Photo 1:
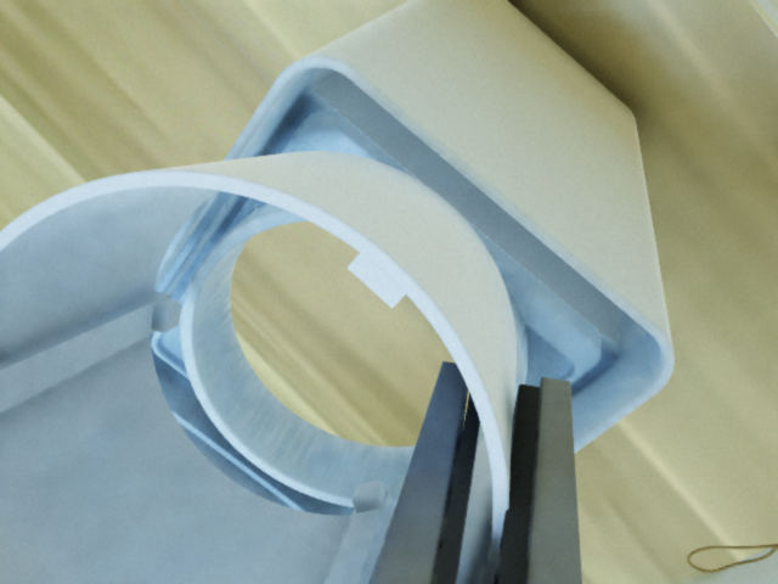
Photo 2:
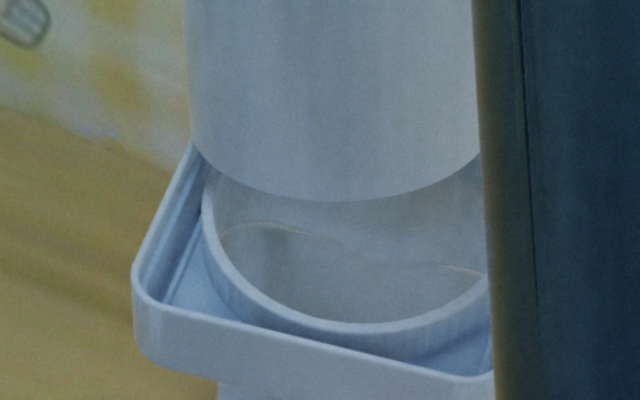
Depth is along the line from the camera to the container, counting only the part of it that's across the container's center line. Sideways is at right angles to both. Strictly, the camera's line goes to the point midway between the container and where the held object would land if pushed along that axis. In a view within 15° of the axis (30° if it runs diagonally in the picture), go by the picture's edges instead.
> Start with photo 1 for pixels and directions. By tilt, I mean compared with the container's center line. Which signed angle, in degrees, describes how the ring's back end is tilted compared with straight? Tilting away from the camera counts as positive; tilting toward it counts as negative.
-15°
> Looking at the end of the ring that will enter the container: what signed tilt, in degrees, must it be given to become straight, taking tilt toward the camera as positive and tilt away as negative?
15°
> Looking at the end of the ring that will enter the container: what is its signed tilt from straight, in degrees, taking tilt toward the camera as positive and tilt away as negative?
-15°
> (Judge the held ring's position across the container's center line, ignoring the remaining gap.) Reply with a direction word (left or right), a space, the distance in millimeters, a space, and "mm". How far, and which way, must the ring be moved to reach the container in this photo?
right 8 mm
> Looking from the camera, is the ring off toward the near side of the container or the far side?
Near side
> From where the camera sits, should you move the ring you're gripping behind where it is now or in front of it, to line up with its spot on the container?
Behind
